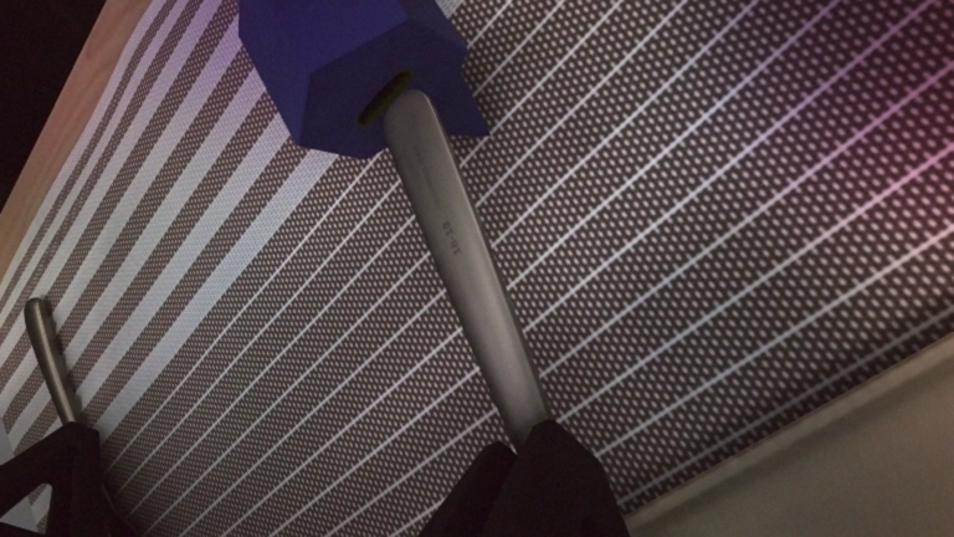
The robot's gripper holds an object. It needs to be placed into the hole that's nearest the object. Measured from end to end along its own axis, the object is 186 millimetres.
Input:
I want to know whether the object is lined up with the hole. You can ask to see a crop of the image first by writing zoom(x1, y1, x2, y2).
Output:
zoom(270, 0, 660, 390)
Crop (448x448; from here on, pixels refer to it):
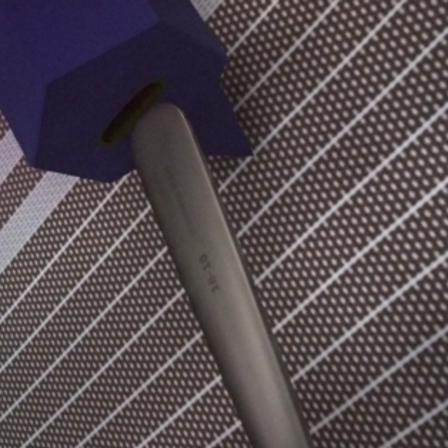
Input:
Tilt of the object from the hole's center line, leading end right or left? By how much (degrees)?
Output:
right, 8°
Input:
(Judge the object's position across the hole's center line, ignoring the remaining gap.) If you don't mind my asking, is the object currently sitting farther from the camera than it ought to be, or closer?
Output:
closer
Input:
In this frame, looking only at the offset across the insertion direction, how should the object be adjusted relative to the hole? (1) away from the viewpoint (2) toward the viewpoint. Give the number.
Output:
1
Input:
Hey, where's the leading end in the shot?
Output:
(148, 111)
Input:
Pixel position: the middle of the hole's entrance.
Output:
(131, 113)
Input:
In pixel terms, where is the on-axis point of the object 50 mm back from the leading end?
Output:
(252, 365)
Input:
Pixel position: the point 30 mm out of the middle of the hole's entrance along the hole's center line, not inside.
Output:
(205, 236)
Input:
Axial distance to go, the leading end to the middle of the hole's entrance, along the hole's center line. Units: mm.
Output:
7 mm
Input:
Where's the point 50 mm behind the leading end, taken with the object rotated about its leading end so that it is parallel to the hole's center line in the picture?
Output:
(292, 345)
